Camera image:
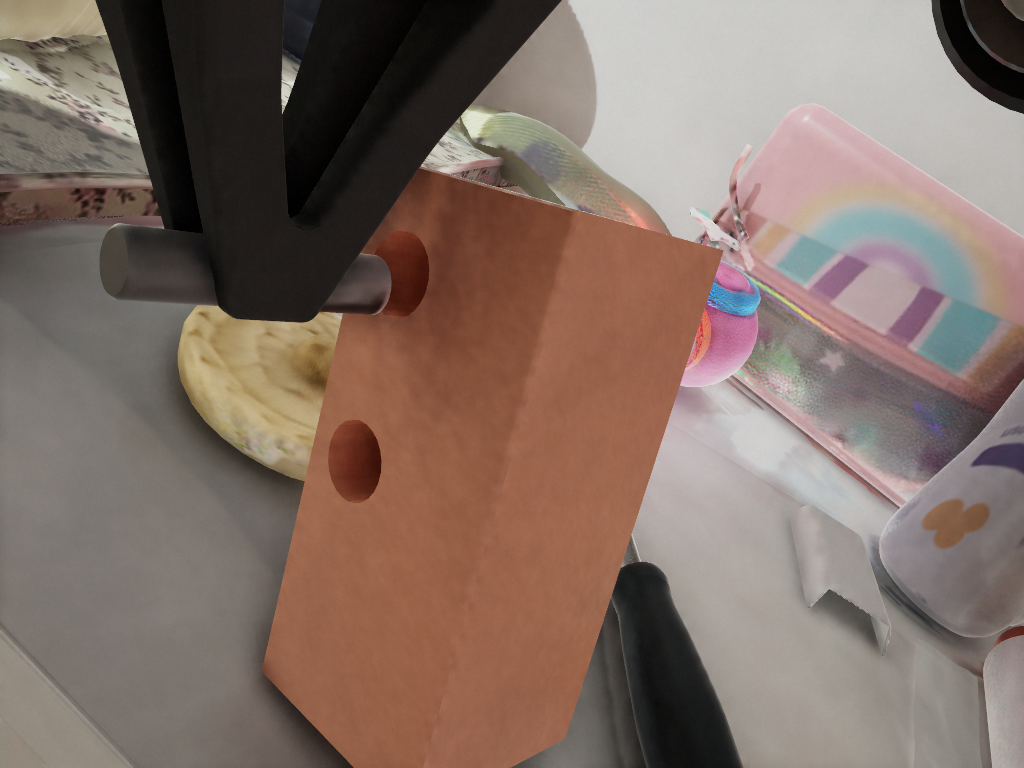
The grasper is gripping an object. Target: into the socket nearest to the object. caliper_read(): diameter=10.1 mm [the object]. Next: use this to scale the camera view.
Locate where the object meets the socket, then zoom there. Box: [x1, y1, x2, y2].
[280, 200, 510, 430]
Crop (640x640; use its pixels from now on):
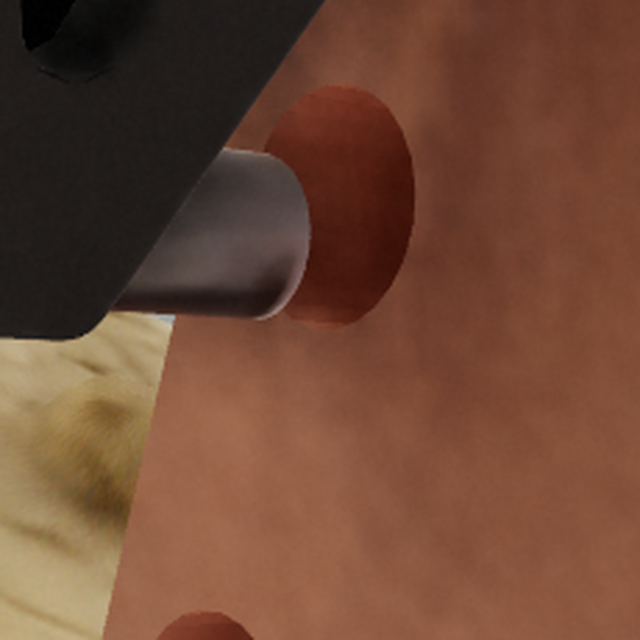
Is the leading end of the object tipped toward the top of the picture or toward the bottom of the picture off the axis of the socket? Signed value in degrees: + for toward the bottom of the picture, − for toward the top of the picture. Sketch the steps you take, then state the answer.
Leading end at [276, 238]
10 mm back along its center line: [141, 226]
If it were straight, that would be at [143, 222]
The difference has a component of 4.3 px toward the bottom of the picture
At about 17.2 px/mm, that's 4.3 / 17.2 = 0.2 mm
Its back end leans asin(0.2 / 10) = 1° that way, so its leading end points toward the top of the picture
Answer: -1
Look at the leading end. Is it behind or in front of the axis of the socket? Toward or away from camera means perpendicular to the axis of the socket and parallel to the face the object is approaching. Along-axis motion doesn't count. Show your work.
Leading end at [276, 238], socket at [330, 207]
Gap along the axis ≈ 3.5 mm
Pushed straight in, it lands at [319, 243]
Its miss has a component of 6.6 px away from the viewer
Scale that way ≈ 10.61 px/mm
Offset = 6.6 / 10.61 = 0.6 mm
Answer: behind
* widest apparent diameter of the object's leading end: 166 px
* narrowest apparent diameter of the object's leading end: 104 px
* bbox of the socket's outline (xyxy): [250, 83, 415, 329]
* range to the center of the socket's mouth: 14.8 cm
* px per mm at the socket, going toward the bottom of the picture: 16.1
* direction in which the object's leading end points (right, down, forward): [0.67, -0.02, 0.74]
